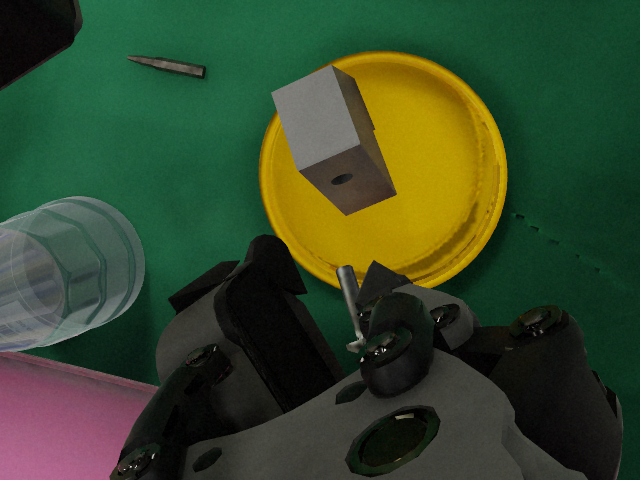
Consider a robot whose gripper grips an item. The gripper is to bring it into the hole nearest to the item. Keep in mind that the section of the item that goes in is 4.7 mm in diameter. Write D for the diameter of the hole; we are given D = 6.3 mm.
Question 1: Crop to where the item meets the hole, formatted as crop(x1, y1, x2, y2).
crop(250, 100, 470, 320)
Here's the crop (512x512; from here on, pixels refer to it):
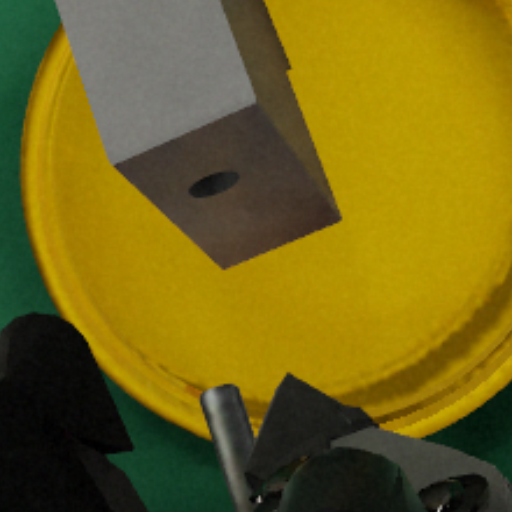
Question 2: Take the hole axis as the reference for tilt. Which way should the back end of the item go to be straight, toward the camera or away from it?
Toward the camera, by 7.3°.
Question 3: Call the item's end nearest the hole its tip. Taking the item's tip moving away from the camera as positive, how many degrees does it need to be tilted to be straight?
7.3°
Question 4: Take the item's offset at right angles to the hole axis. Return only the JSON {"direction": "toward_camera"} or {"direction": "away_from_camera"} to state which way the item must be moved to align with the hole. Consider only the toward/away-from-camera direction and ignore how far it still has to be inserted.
{"direction": "toward_camera"}
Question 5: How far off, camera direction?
2 mm too far from the camera.
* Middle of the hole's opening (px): (214, 184)
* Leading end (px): (216, 388)
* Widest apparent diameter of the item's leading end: 41 px
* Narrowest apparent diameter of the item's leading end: 6 px
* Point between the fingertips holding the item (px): (243, 482)
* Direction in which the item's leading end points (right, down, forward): [-0.31, -0.93, 0.19]
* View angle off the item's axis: 81.7°
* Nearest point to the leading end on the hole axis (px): (277, 362)
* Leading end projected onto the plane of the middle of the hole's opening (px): (156, 212)
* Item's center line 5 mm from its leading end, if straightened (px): (230, 428)
